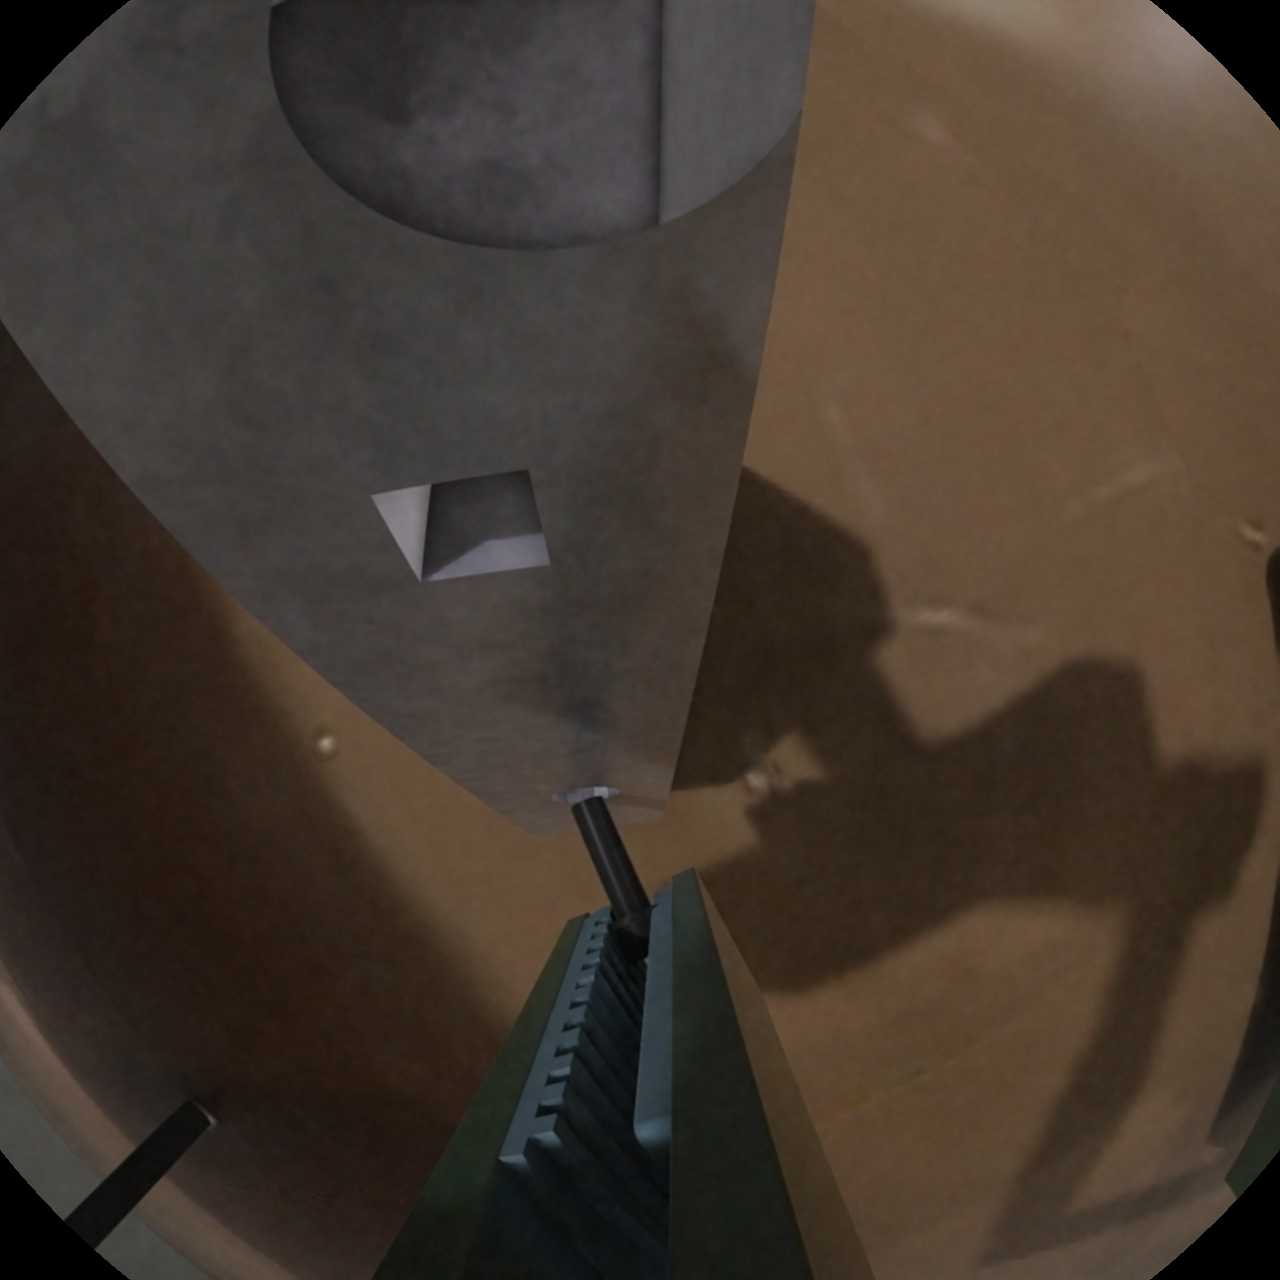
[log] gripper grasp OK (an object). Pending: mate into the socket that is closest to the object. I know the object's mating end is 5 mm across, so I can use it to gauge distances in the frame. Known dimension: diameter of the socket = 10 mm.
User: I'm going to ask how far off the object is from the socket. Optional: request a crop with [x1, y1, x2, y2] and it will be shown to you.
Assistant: [470, 730, 710, 970]
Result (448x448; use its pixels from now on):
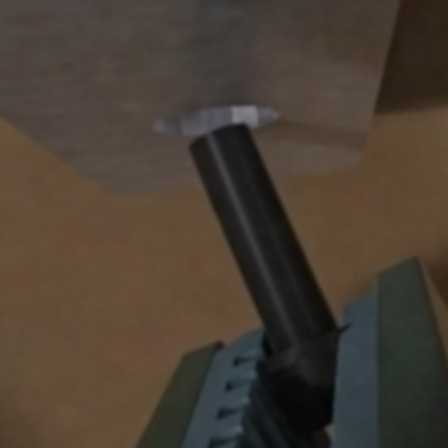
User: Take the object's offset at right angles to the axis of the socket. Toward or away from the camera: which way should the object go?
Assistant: Away from the camera
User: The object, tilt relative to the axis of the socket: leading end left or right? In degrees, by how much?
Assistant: 16 deg left
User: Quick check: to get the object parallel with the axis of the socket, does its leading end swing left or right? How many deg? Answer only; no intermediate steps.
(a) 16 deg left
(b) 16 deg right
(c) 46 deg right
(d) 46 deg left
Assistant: b
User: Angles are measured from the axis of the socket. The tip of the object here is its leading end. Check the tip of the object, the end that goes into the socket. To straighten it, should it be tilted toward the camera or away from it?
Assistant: Toward the camera
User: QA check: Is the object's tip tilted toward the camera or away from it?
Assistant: The tip is tilted 4° away from the camera.
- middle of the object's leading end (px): (218, 136)
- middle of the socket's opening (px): (215, 121)
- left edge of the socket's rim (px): (151, 127)
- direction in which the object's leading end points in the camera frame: [-0.40, -0.79, 0.46]
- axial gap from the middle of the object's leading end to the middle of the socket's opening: 1.6 mm
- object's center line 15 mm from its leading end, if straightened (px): (241, 333)
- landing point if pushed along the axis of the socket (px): (215, 116)
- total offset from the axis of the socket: 2.0 mm
